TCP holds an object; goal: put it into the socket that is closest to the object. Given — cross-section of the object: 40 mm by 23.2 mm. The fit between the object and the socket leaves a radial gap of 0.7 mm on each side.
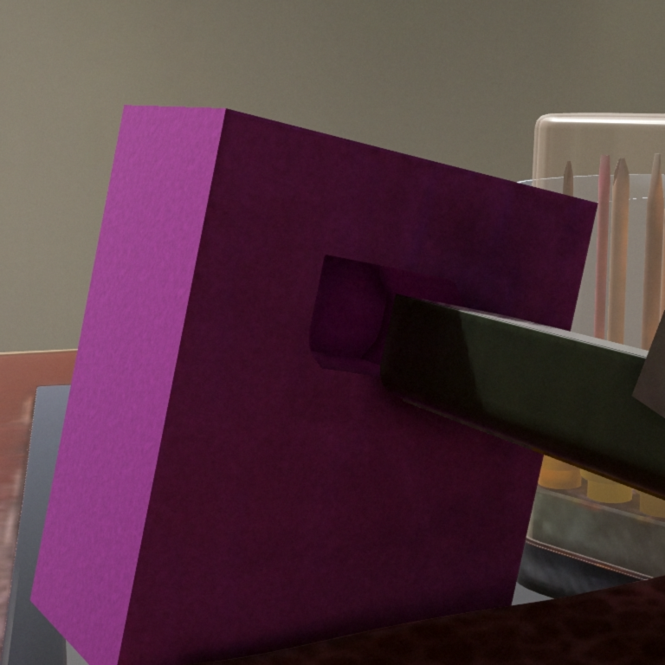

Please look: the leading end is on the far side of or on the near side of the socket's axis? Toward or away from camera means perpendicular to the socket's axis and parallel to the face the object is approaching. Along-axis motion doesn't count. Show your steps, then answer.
Leading end at [454, 355], socket at [391, 323]
Gap along the axis ≈ 0.2 mm
Pushed straight in, it lands at [453, 355]
Its miss has a component of 68.4 px to the far side
Scale that way ≈ 3.55 px/mm
Offset = 68.4 / 3.55 = 19.3 mm
So: Far side
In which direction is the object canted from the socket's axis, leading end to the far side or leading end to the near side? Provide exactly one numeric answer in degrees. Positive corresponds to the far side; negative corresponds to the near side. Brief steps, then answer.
Leading end at [454, 355]
50 mm back along its center line: [598, 399]
If it were straight, that would be at [599, 399]
The difference has a component of 0.6 px to the near side
At about 3.69 px/mm, that's 0.6 / 3.69 = 0.2 mm
Its rear end leans asin(0.2 / 50) = 0° that way
So: 0
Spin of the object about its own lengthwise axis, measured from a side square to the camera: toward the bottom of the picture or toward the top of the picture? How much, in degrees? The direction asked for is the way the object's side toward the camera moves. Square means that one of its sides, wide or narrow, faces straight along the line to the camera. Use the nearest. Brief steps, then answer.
Across its leading end, its midline runs from [443, 403] to [464, 307]
Square to the camera, that would run from [439, 402] to [468, 308]
So it's rolled about 6° toward the bottom of the picture
So: Down, 6 degrees
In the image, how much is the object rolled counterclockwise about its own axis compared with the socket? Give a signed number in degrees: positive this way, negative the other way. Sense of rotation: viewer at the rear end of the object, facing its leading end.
-1
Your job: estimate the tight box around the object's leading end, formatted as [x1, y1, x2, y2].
[379, 295, 522, 409]
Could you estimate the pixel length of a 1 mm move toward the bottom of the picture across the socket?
4.4
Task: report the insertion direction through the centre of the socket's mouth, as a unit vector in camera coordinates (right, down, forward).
[-0.50, -0.16, 0.85]
